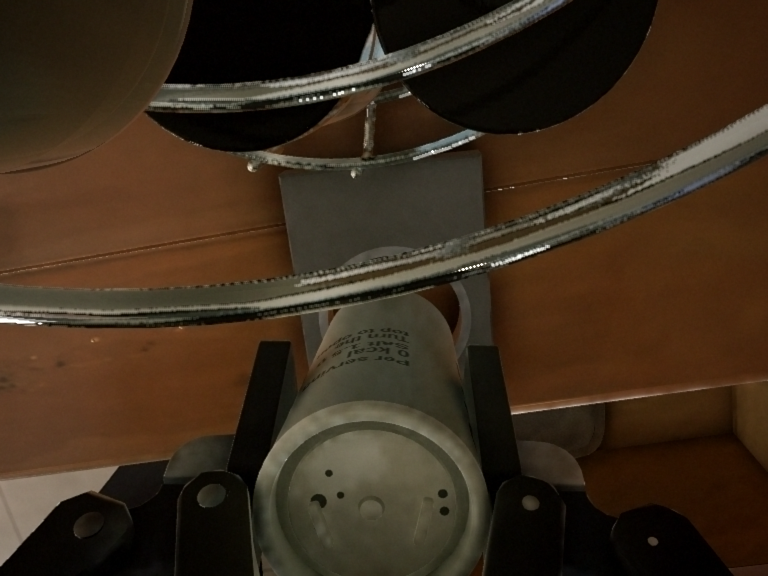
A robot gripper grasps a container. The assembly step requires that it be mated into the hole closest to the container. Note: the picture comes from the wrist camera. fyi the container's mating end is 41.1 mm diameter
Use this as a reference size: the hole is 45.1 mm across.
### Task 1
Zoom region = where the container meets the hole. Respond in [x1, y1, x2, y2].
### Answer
[180, 136, 620, 576]
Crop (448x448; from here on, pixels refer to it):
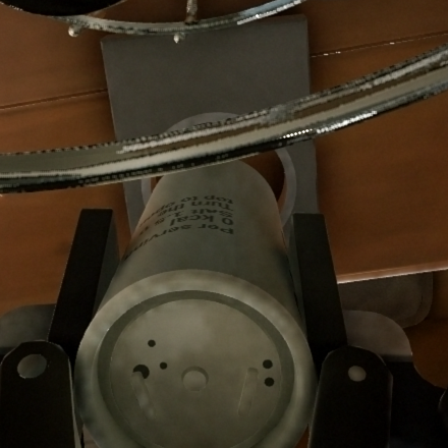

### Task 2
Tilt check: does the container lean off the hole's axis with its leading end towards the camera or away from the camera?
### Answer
Away

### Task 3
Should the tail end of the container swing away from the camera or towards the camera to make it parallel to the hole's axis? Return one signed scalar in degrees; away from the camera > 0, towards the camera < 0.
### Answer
6

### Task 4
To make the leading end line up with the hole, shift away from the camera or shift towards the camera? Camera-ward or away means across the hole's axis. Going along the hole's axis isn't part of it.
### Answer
Towards

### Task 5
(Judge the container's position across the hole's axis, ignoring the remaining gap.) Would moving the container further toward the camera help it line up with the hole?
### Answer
Yes

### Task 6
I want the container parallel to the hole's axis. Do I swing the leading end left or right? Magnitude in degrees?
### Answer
0°
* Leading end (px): (212, 217)
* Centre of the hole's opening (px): (218, 187)
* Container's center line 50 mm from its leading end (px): (206, 281)
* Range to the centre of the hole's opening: 21.6 cm
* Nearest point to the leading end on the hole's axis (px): (216, 202)
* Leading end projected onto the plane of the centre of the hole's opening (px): (214, 201)
